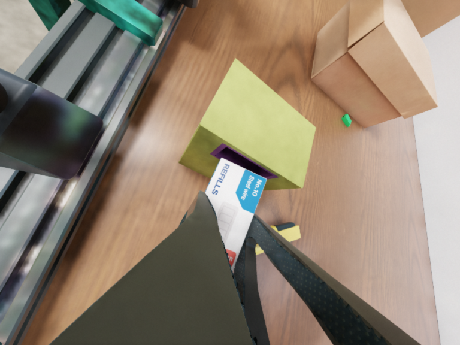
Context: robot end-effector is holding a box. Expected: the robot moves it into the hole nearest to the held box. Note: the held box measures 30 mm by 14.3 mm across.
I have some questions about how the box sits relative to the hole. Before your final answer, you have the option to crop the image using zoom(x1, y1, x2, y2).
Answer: zoom(180, 120, 320, 260)
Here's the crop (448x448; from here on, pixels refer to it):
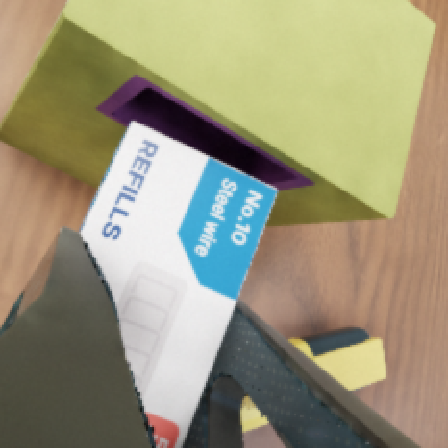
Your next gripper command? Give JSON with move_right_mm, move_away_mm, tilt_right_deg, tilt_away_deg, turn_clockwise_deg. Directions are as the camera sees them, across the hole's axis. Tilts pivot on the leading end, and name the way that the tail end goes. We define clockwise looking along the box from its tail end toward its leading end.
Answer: {"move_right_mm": -0.1, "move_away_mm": 0.3, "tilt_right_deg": 2, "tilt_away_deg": -6, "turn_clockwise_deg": 13}
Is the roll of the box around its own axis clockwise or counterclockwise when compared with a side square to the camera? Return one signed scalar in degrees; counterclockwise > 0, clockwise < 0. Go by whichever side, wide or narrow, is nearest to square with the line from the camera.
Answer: -11
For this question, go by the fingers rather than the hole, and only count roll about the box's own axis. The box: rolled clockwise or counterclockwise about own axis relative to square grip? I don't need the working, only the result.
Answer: Counterclockwise
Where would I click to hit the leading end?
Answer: (197, 161)
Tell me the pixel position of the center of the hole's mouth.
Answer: (202, 145)
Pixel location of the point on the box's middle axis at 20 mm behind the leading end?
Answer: (156, 256)
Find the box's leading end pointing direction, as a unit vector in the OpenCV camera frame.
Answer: [0.39, -0.89, 0.22]
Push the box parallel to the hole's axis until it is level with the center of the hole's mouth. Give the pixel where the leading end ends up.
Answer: (203, 144)
